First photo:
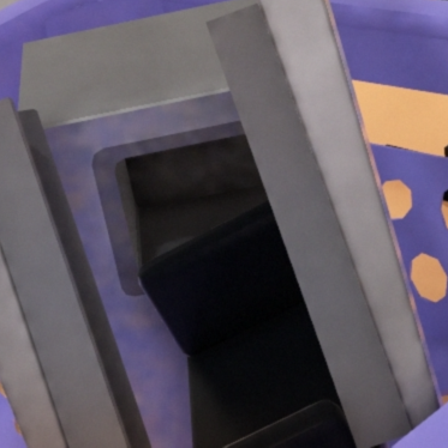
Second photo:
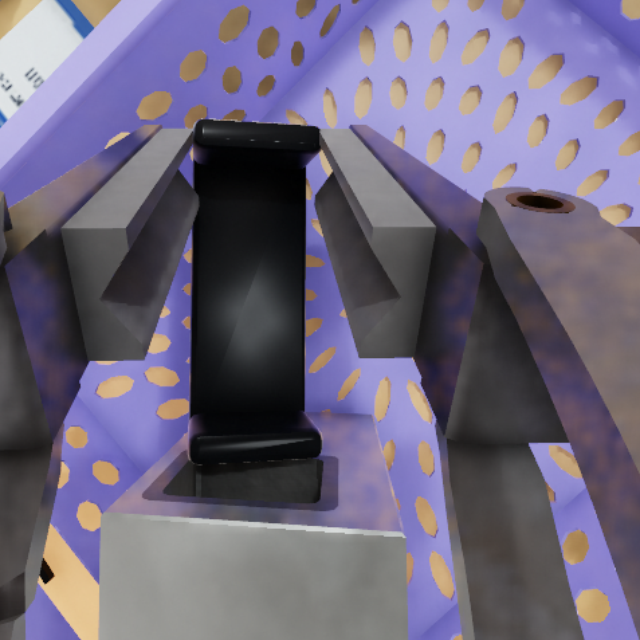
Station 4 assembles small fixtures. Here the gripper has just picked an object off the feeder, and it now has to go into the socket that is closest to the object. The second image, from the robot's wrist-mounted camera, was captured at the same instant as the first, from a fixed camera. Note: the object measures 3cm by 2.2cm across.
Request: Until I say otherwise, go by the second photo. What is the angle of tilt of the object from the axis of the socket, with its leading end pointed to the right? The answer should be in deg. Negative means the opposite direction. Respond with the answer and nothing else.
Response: -1

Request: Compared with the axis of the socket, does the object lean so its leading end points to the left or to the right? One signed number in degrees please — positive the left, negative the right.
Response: 1

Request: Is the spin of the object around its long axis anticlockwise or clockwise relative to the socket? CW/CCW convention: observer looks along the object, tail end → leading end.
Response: anticlockwise

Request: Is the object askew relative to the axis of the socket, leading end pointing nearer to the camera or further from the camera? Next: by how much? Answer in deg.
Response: further, 1 degree

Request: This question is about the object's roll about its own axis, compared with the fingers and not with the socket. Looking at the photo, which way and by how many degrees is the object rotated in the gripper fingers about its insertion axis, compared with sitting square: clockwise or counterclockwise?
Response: counterclockwise, 8°

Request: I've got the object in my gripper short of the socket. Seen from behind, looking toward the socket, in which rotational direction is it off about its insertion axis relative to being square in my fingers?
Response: Counter-clockwise

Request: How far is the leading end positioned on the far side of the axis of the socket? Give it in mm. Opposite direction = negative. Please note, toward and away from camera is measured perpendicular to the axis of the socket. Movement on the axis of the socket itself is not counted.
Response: 13.4

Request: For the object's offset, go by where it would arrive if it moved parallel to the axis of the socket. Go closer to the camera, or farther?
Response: Closer.
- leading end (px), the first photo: x=244, y=275
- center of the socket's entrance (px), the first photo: x=217, y=203
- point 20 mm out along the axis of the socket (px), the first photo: x=224, y=257
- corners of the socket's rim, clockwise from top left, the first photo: x=111, y=160, x=297, y=123, x=321, y=246, x=140, y=281
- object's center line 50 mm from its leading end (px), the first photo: x=263, y=427
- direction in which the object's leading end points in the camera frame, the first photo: [0.02, -0.39, 0.92]
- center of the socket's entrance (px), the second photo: x=248, y=475
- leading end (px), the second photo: x=251, y=447
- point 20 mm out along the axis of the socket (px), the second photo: x=248, y=378
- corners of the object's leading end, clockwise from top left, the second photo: x=188, y=435, x=302, y=429, x=324, y=461, x=187, y=468
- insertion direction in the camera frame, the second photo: [0.01, 1.00, -0.07]
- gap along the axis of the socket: 1.3 mm
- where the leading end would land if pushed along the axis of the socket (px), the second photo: x=251, y=452
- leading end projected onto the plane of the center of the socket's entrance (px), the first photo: x=244, y=272

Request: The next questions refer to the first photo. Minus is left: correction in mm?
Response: -2.7 mm

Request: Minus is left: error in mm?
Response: 2.7 mm
